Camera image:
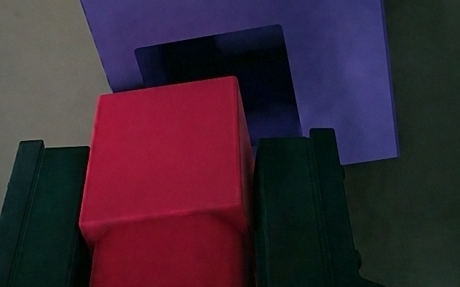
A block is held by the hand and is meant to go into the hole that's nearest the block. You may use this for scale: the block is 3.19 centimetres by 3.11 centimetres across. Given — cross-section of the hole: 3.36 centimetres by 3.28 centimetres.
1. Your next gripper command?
Shift the block 9.2 mm right and 8.6 mm to the near side. Then guide it straight in.
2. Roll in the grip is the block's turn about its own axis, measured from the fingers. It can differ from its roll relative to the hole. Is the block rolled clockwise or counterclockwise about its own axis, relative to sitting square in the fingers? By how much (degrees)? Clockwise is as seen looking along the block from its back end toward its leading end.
7.2° counterclockwise
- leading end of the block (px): (180, 139)
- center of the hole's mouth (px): (221, 95)
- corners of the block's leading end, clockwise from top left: (97, 94), (236, 74), (258, 180), (130, 196)
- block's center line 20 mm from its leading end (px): (178, 201)
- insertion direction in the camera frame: [0.02, -0.59, 0.81]
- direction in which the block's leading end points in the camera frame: [0.02, -0.58, 0.81]
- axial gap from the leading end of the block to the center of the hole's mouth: 5.4 mm
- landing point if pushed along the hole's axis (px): (181, 123)
